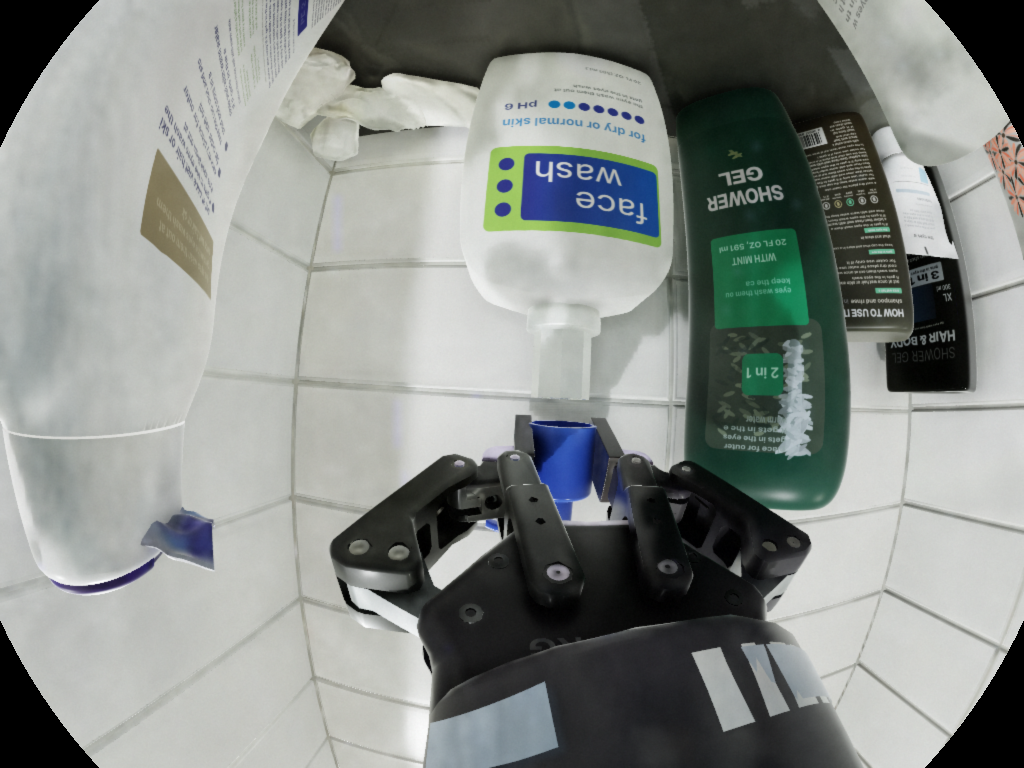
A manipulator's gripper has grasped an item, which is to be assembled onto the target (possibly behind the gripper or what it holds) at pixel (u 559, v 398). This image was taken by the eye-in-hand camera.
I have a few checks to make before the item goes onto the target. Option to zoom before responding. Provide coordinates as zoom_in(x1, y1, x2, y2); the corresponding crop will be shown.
zoom_in(470, 370, 620, 520)
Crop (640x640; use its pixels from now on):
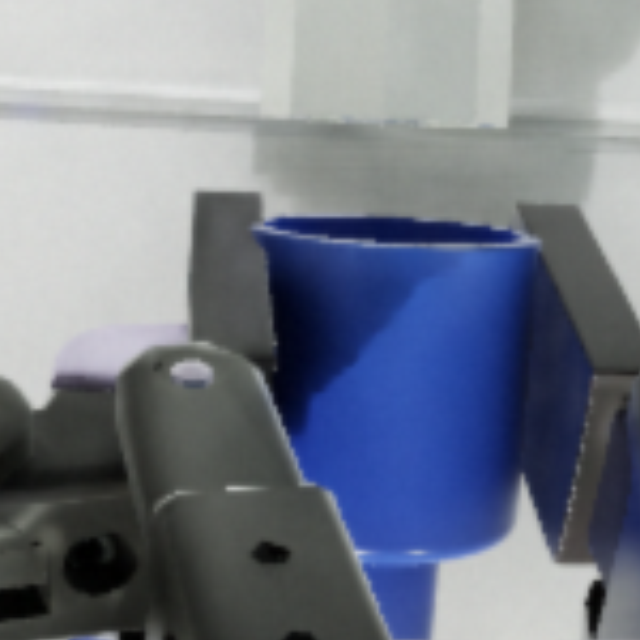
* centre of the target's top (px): (383, 122)
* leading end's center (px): (394, 229)
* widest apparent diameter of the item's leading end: 294 px
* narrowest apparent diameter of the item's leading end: 30 px
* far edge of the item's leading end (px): (394, 215)
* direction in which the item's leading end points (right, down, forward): [0.05, -1.00, 0.00]
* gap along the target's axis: 11 mm
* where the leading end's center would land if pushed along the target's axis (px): (400, 122)
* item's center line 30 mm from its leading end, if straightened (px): (375, 519)
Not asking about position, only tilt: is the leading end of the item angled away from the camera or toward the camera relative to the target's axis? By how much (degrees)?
toward, 3.4°
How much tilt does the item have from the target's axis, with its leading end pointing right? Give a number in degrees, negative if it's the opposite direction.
0.0
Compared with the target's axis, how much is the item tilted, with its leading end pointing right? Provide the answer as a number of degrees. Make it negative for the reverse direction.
0.0
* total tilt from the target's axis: 3.4°
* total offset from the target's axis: 2 mm
